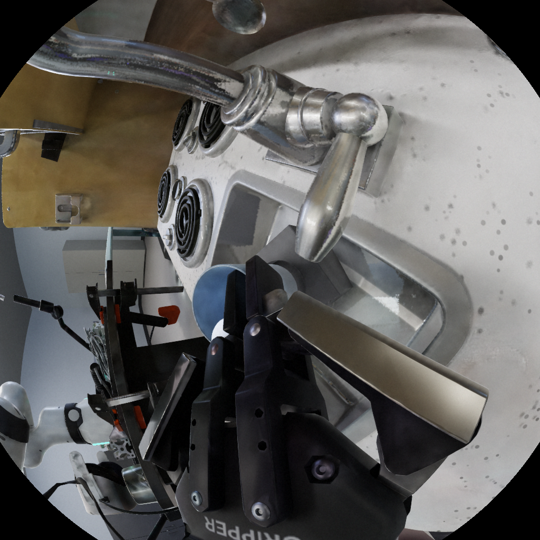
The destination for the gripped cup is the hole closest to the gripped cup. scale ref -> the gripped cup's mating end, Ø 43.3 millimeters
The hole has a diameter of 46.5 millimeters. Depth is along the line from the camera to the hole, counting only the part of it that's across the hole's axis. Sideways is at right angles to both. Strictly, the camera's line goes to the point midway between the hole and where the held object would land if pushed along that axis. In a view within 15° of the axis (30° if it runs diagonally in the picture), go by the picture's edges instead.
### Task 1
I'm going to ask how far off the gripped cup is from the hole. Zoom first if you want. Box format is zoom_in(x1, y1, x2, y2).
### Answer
zoom_in(230, 240, 340, 350)
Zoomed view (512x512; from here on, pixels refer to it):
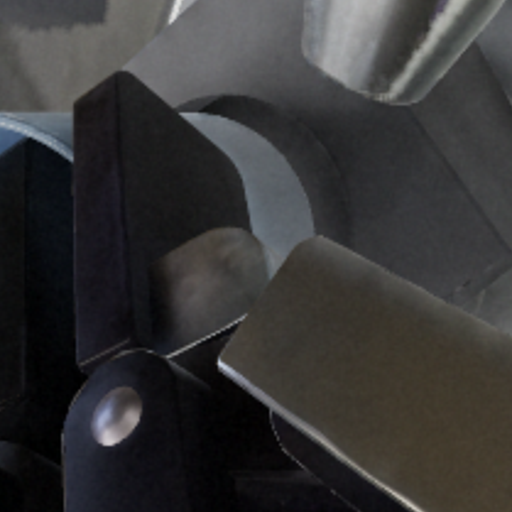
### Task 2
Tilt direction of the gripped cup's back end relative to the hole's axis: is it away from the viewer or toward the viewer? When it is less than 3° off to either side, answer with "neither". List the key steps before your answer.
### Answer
Leading end at (198, 235)
10 mm back along its center line: (174, 245)
If it were straight, that would be at (170, 247)
The difference has a component of 4.2 px toward the viewer
At about 5.36 px/mm, that's 4.2 / 5.36 = 0.8 mm
Its back end leans asin(0.8 / 10) = 5° that way, so its leading end points away from the viewer
So: Toward
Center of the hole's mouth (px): (229, 222)
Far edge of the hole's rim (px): (130, 264)
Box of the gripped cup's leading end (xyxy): [89, 112, 316, 353]
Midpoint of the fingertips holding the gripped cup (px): (107, 151)
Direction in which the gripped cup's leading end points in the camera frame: [0.40, -0.08, 0.92]
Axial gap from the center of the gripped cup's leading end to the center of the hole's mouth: 13.9 mm
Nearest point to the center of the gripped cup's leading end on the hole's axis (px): (194, 236)
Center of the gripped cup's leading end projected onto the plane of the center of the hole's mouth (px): (232, 220)
